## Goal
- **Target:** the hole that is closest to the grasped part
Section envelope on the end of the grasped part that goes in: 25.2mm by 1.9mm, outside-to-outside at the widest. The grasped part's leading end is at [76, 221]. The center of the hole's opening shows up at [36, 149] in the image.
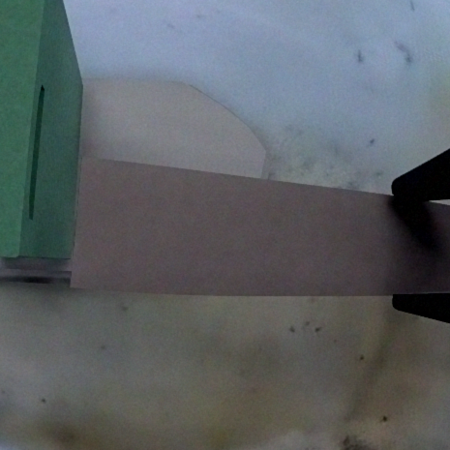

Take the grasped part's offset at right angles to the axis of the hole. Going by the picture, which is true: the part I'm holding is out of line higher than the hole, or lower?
lower

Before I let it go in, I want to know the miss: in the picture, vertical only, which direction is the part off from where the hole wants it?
Down

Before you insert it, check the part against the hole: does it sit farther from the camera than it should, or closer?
Closer

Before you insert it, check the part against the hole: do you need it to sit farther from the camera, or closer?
Farther

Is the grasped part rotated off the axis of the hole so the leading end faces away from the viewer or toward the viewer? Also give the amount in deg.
Toward, 8°

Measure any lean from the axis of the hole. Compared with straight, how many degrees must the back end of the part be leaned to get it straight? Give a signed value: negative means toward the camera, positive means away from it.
-8°

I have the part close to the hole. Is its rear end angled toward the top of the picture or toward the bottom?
Bottom

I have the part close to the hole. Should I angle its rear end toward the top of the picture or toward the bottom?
Top

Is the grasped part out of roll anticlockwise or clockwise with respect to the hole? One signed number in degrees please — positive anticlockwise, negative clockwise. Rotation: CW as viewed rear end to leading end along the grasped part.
-1

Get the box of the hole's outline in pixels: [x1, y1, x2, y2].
[29, 84, 44, 220]

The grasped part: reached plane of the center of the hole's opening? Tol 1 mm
No

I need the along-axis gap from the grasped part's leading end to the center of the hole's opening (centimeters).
0.9 cm

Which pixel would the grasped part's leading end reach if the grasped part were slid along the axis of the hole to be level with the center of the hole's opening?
[29, 217]

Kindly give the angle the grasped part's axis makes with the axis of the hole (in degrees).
9°
